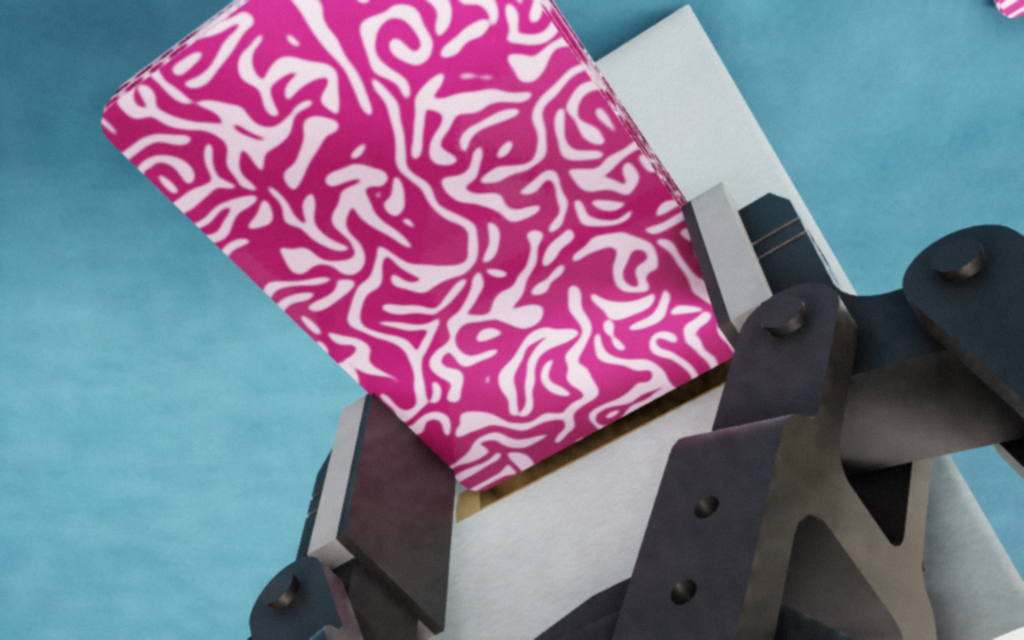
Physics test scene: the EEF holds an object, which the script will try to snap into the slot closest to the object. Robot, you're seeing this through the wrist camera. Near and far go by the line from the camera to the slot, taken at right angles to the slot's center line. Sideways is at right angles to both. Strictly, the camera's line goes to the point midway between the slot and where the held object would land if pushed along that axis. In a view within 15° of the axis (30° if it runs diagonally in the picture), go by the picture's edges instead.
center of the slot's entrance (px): [623, 421]
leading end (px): [616, 412]
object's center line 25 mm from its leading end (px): [534, 314]
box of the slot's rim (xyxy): [480, 329, 781, 508]
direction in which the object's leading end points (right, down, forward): [0.56, 0.65, 0.51]
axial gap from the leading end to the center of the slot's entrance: 2.3 mm
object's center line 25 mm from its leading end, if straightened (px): [537, 317]
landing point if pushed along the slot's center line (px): [623, 420]
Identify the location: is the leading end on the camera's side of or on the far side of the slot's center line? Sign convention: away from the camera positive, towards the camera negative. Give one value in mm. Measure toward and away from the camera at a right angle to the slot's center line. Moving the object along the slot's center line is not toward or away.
0.2
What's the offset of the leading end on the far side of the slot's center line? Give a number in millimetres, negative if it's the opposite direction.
0.2
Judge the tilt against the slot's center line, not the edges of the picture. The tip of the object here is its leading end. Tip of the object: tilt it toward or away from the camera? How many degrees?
Away, 3°
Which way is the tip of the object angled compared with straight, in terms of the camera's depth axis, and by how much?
Toward the camera, 3°
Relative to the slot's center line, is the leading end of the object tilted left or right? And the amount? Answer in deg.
0 degrees
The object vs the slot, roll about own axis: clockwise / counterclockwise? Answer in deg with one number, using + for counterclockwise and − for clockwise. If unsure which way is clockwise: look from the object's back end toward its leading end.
-1
